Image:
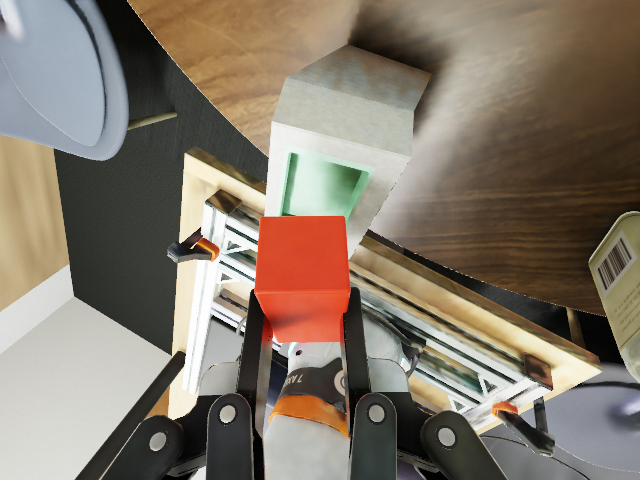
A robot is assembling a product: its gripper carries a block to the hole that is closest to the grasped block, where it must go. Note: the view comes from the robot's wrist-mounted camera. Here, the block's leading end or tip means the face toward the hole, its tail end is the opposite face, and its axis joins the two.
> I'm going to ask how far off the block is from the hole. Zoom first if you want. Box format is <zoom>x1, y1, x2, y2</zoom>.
<zoom>160, 70, 470, 380</zoom>
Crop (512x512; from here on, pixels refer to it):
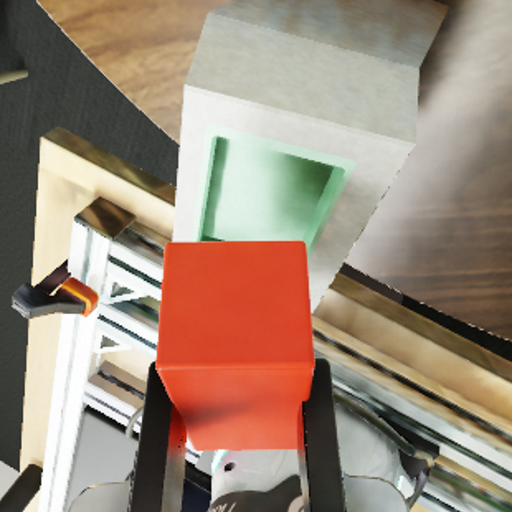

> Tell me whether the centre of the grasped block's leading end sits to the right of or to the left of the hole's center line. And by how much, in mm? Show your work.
Leading end at (241, 306), hole at (257, 225)
Gap along the axis ≈ 24.8 mm
Pushed straight in, it lands at (258, 225)
Its miss has a component of 0.6 px to the right
Scale that way ≈ 3.69 px/mm
Offset = 0.6 / 3.69 = 0.2 mm
Final answer: Right, 0.2 mm

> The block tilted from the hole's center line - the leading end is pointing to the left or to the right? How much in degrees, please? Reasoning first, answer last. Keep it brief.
Leading end at (241, 306)
20 mm back along its center line: (241, 382)
If it were straight, that would be at (226, 381)
The difference has a component of 14.3 px to the right
At about 4.29 px/mm, that's 14.3 / 4.29 = 3.3 mm
Its tail end leans asin(3.3 / 20) = 9° that way, so its leading end points to the left
Final answer: Left, 9 deg

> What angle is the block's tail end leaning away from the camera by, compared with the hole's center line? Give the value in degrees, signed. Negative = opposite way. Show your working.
If it were straight, the block would be seen about 64° from end-on
It's seen about 62° from end-on
Its tail end leans 64 - 62 = 2° nearer to the camera, so its leading end points further from the camera
Final answer: -2

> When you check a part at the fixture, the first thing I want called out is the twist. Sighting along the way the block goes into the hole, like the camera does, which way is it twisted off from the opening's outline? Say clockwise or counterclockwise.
counterclockwise

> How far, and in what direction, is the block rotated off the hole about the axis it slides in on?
11 degrees counterclockwise

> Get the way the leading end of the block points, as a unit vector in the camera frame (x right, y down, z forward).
[-0.01, -0.86, 0.51]
